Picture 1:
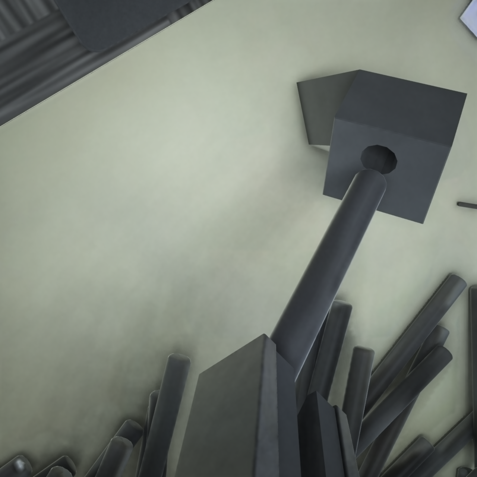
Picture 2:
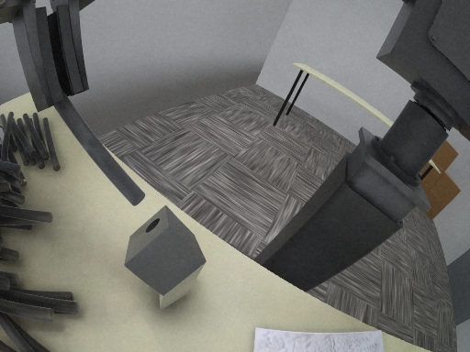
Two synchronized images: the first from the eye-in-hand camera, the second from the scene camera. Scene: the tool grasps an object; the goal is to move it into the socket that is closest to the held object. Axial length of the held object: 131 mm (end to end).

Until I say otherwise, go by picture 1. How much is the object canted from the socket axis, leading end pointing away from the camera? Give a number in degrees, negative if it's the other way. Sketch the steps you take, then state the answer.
Leading end at (371, 179)
50 mm back along its center line: (316, 291)
If it were straight, that would be at (325, 291)
The difference has a component of 4.1 px away from the camera
At about 2.05 px/mm, that's 4.1 / 2.05 = 2.0 mm
Its tail end leans asin(2.0 / 50) = 2° that way, so its leading end points towards the camera
So: -2
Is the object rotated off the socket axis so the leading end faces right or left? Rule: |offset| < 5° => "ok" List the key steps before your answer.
Leading end at (371, 179)
50 mm back along its center line: (316, 291)
If it were straight, that would be at (325, 291)
The difference has a component of 8.9 px left
At about 3.58 px/mm, that's 8.9 / 3.58 = 2.5 mm
Its tail end leans asin(2.5 / 50) = 3° that way, so its leading end points right
So: ok
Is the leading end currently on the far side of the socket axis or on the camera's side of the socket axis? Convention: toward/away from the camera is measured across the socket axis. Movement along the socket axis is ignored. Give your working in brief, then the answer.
Picture 1: leading end at (371, 179), socket at (378, 160)
Picture 2: leading end at (140, 201), socket at (152, 225)
Let g be the gap along the axis, d the offset away from picture 1's camera, and s the offset to the right in picture 1
s ≈ 0.5 mm
In picture 1 it looks 6.8 mm out along the axis: 0.64 g + 0.77 d = 6.8
In picture 2 it looks 16.2 mm out along the axis: 0.96 g + 0.11 d - 0.25 s = 16.2
Solving: g = 17.7 mm, d = -5.9 mm
So: Camera's side
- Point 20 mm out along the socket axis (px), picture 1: (363, 195)
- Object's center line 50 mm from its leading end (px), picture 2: (89, 142)
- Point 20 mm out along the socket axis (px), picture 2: (131, 203)
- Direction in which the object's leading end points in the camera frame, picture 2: [0.60, 0.74, 0.30]
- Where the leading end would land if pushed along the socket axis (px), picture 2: (158, 220)
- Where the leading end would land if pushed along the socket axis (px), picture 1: (384, 148)
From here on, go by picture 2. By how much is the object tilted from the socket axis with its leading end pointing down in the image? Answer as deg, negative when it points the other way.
-1
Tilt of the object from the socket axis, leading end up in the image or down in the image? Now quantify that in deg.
Up, 1°
